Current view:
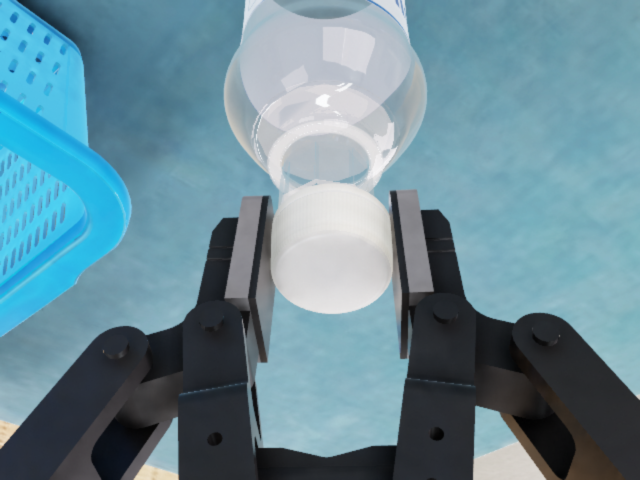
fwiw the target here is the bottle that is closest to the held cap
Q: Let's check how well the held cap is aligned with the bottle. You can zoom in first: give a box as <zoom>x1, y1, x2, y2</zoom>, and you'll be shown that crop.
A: <zoom>230, 130, 430, 330</zoom>
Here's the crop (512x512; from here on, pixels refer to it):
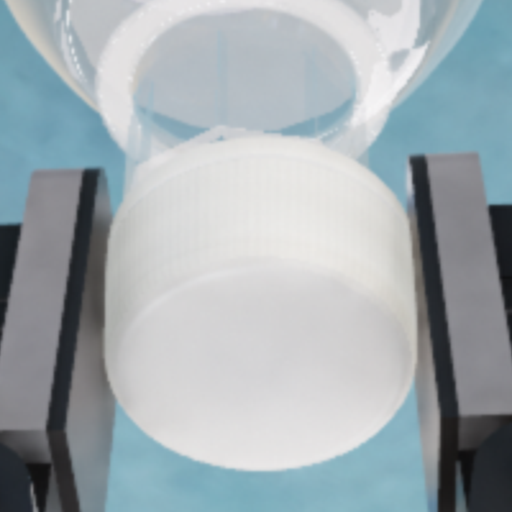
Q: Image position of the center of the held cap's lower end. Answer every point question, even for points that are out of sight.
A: (260, 255)
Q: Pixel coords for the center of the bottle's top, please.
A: (245, 214)
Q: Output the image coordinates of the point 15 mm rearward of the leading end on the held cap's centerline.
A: (260, 360)
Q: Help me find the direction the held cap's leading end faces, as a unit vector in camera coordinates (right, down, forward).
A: [0.02, -0.68, 0.74]
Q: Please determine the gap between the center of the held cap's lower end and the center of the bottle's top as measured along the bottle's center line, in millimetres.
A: 3.2 mm
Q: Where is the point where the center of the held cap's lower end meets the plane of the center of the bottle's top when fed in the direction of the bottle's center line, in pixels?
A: (260, 231)
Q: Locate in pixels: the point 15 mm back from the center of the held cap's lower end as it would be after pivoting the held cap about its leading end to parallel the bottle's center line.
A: (262, 374)
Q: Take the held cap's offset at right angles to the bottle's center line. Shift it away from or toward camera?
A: Toward
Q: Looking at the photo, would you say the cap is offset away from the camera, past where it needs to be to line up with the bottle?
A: Yes
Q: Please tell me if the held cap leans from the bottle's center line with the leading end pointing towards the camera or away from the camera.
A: Away
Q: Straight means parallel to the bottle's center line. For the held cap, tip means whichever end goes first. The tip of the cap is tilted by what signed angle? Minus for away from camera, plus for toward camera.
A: -7°
